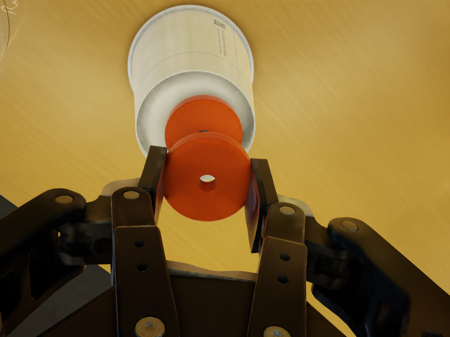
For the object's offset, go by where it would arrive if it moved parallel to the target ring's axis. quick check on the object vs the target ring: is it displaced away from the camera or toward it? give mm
away from the camera, 2 mm

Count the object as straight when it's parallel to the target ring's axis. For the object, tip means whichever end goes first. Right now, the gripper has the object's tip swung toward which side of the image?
Right

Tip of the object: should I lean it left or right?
Left.

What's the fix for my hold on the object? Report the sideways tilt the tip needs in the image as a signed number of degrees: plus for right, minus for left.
-3°
